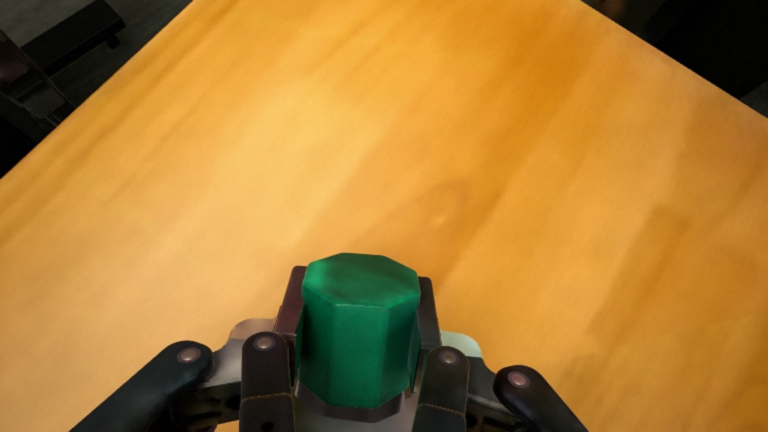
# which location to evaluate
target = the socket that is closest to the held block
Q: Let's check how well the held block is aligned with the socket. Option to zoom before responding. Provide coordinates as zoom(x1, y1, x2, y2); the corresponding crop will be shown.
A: zoom(260, 152, 540, 432)
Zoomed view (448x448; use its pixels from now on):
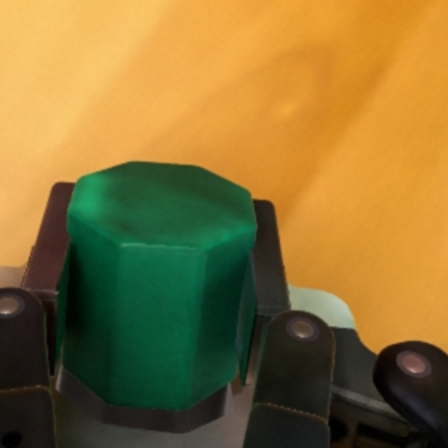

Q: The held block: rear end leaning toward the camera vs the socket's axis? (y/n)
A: Yes

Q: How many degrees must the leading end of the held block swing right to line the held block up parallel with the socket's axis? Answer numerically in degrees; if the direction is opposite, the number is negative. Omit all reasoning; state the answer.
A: -3.1

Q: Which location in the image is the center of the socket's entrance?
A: (146, 381)

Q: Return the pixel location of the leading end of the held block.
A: (150, 351)

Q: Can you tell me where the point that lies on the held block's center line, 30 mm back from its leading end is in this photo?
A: (161, 231)

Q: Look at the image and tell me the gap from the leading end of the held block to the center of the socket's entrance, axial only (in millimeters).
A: 7.1 mm

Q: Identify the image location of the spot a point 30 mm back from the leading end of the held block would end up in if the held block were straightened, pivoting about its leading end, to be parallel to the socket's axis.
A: (170, 221)

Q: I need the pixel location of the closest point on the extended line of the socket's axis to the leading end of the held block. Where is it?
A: (150, 351)

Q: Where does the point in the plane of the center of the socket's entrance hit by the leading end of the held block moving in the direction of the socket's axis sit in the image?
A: (145, 381)
